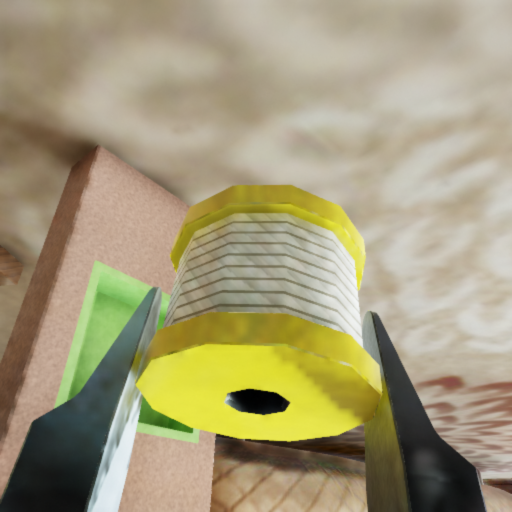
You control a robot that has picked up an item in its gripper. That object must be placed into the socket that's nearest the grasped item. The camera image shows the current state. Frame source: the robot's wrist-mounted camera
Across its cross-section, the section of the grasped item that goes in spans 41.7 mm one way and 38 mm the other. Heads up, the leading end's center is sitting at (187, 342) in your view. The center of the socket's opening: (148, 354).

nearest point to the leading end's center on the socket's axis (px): (218, 331)

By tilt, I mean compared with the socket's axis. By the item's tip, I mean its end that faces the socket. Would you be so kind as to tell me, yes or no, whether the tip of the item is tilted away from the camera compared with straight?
No
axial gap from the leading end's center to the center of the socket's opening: 31 mm
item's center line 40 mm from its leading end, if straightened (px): (323, 298)
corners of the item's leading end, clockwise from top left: (178, 264), (219, 297), (197, 431), (142, 404)
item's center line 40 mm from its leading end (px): (331, 298)
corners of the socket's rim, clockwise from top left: (101, 270), (204, 318), (192, 433), (65, 407)

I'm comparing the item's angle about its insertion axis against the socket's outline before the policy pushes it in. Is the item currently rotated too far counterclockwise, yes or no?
No.

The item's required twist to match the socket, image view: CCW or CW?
CCW

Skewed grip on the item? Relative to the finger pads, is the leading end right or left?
left
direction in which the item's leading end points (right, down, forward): [-0.82, 0.32, 0.47]

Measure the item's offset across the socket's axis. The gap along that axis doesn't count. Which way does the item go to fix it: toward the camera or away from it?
Away from the camera, 12 mm.

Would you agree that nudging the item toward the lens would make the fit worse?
Yes
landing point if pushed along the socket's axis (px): (115, 364)
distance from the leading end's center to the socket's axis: 12 mm
